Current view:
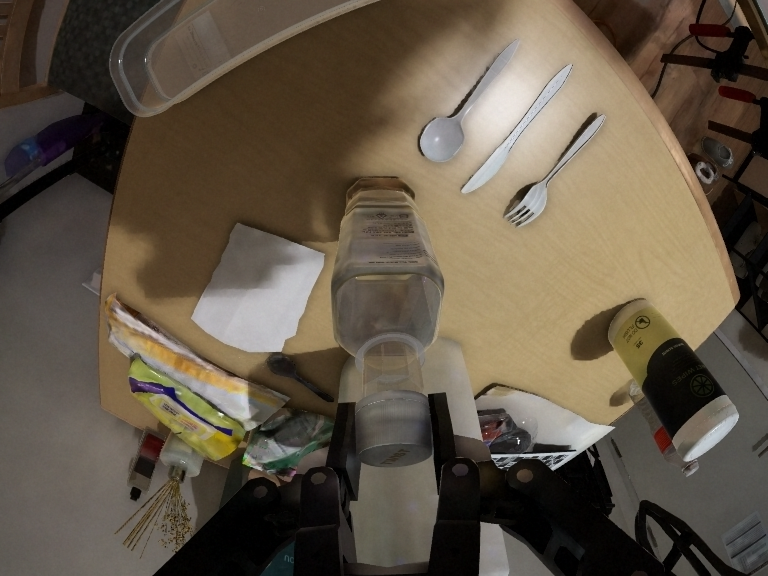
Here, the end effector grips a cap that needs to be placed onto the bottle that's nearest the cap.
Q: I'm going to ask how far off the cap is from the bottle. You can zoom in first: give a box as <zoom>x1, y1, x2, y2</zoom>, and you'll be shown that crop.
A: <zoom>320, 350, 460, 490</zoom>
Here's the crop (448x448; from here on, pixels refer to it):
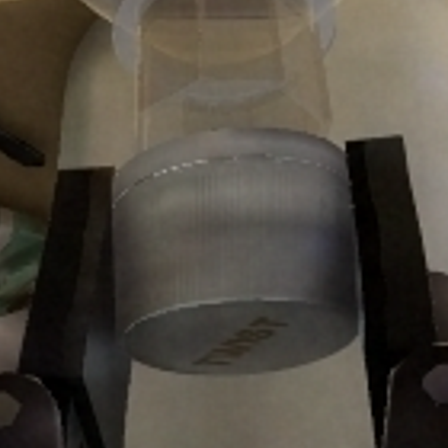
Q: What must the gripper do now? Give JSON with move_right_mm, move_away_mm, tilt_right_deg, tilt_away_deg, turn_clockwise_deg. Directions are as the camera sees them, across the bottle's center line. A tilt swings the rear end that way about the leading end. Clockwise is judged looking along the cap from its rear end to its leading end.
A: {"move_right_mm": 0.3, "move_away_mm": -3.5, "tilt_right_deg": 0, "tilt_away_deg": -10, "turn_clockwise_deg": 0}
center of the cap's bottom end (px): (232, 186)
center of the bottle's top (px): (231, 142)
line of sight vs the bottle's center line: 51 degrees
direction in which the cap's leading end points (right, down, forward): [-0.04, -0.69, 0.73]
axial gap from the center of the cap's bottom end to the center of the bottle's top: 4.7 mm
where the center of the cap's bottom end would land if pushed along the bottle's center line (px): (230, 158)
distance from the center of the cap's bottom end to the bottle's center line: 3.5 mm
